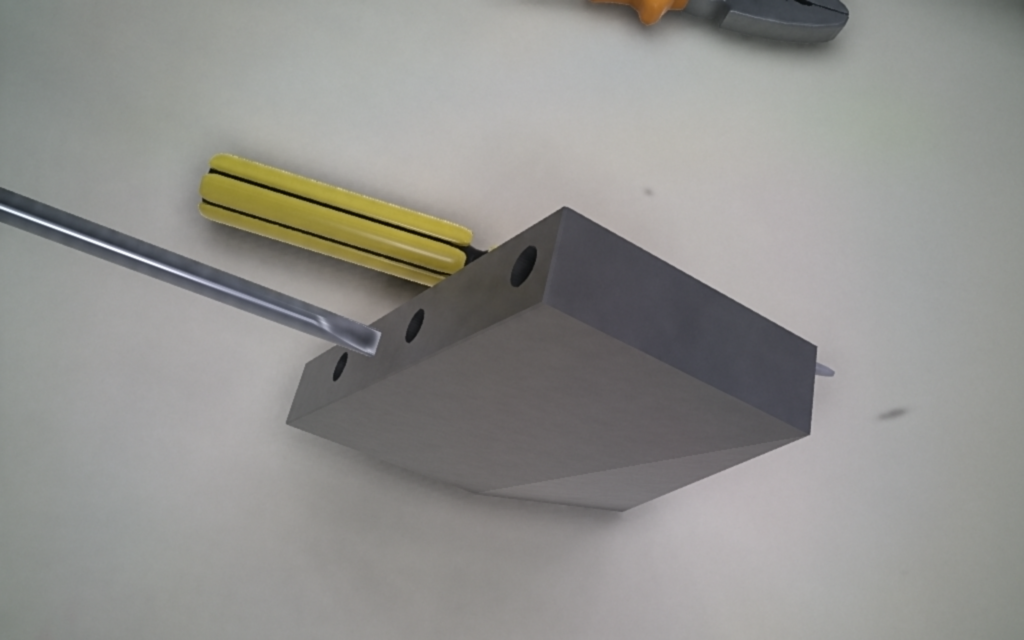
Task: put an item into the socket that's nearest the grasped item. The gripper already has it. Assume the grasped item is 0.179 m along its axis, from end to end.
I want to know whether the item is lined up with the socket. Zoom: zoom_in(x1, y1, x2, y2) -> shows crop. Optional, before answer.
zoom_in(180, 180, 480, 480)
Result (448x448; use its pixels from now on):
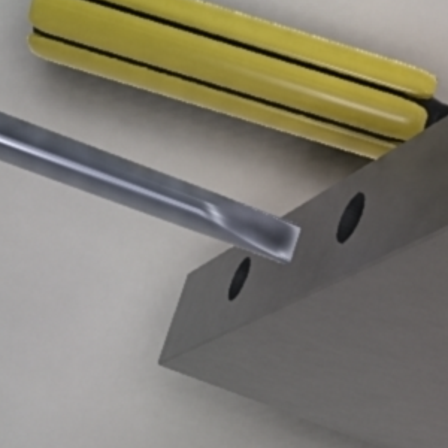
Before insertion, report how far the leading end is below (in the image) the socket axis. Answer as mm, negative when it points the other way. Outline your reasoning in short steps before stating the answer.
Leading end at (294, 245), socket at (350, 217)
Gap along the axis ≈ 4.9 mm
Pushed straight in, it lands at (331, 260)
Its miss has a component of 47.3 px toward the bottom of the picture
Scale that way ≈ 8.49 px/mm
Offset = 47.3 / 8.49 = 5.6 mm
Final answer: 5.6
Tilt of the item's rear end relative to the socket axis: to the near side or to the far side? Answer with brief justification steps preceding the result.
Leading end at (294, 245)
20 mm back along its center line: (128, 183)
If it were straight, that would be at (133, 176)
The difference has a component of 3.4 px to the far side
At about 1.62 px/mm, that's 3.4 / 1.62 = 2.1 mm
Its rear end leans asin(2.1 / 20) = 6° that way, so its leading end points to the near side
Final answer: far side
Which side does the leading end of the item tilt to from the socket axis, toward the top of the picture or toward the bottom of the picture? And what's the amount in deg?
up, 3°
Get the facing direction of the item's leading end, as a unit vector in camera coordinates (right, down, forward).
[0.88, 0.35, 0.32]
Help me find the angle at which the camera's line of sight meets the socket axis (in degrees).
71°
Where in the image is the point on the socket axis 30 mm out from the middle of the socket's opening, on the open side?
(111, 110)
